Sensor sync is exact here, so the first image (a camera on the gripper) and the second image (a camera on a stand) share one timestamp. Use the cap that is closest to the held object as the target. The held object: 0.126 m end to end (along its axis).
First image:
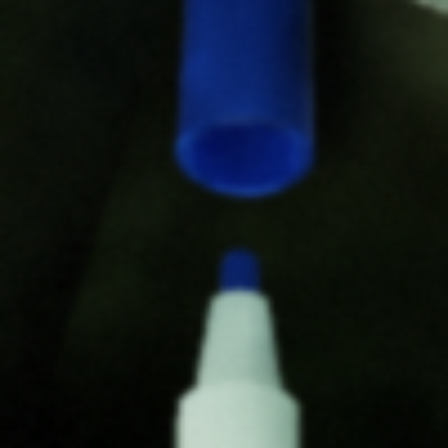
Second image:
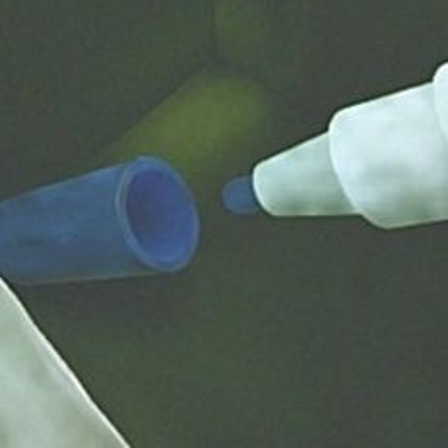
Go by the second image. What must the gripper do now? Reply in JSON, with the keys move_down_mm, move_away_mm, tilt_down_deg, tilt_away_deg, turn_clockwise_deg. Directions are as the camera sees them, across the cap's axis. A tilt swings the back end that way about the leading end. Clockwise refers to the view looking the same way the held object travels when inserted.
{"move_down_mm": 0.1, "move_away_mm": 0.4, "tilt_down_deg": 1, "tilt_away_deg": 0, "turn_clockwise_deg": 0}
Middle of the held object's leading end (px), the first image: (240, 255)
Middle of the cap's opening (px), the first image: (245, 158)
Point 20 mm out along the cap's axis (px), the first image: (241, 319)
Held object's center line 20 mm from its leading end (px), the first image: (237, 426)
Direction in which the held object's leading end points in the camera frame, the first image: [0.00, -0.91, 0.40]
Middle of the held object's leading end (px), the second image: (231, 198)
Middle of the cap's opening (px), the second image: (159, 212)
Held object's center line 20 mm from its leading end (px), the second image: (387, 162)
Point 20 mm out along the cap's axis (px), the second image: (285, 188)
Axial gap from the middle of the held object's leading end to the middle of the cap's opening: 12.5 mm
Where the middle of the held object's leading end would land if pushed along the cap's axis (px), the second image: (157, 212)
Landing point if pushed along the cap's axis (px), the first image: (242, 156)
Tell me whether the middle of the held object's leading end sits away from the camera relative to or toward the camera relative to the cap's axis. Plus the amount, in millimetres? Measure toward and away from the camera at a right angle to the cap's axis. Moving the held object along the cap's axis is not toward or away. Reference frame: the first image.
Toward, 0.3 mm
